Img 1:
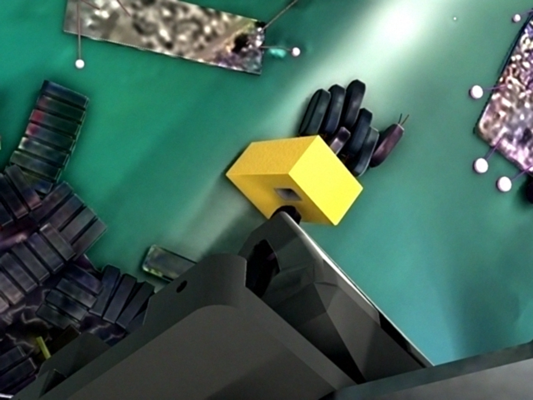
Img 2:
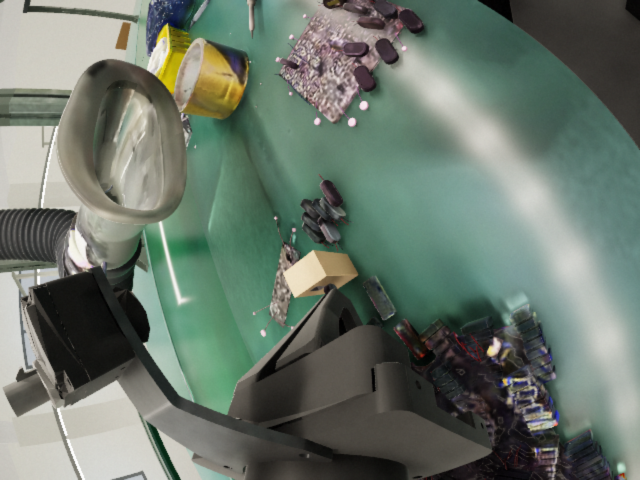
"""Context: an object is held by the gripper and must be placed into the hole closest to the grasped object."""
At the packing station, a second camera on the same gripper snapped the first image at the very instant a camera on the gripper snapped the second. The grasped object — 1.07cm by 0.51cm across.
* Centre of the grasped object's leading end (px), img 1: (292, 208)
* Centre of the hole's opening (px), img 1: (287, 194)
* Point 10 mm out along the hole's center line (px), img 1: (270, 216)
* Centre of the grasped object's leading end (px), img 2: (328, 284)
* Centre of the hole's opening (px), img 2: (318, 288)
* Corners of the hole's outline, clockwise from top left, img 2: (309, 291), (316, 286), (326, 285), (319, 290)
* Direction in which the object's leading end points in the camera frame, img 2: [-0.44, -0.79, 0.43]
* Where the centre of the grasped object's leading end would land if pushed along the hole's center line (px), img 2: (327, 283)
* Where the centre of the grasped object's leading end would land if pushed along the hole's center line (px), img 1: (294, 205)
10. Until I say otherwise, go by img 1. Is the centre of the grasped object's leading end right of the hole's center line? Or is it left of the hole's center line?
Right
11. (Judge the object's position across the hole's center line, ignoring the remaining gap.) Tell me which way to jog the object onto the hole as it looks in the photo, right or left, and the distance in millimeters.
Left, 4.2 millimeters
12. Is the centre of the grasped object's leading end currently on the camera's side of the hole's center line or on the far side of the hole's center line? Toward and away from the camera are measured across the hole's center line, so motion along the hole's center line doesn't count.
Far side
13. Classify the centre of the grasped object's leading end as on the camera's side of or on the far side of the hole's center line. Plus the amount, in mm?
Far side, 4.8 mm
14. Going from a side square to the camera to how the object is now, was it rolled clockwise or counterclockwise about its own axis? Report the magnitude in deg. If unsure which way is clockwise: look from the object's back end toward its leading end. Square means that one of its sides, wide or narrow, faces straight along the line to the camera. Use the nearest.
Clockwise, 36°
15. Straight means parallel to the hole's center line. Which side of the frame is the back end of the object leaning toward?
Right
